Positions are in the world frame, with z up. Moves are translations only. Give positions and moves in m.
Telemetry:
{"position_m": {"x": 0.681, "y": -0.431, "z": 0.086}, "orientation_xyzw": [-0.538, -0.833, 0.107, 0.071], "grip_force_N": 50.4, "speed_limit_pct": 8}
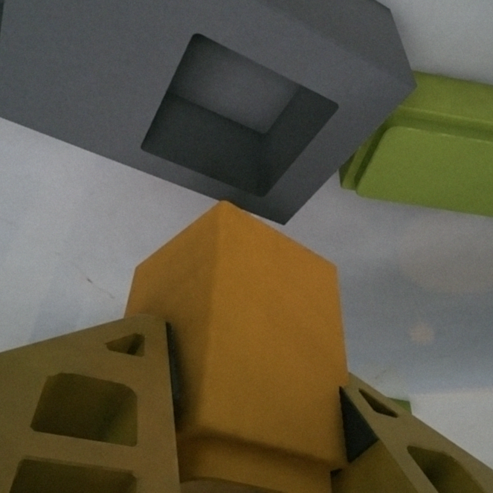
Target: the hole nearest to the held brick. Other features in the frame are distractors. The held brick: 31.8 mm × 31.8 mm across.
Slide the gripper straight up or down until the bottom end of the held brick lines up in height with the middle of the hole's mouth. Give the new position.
{"x": 0.681, "y": -0.431, "z": 0.061}
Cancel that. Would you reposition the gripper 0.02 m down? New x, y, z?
{"x": 0.681, "y": -0.431, "z": 0.066}
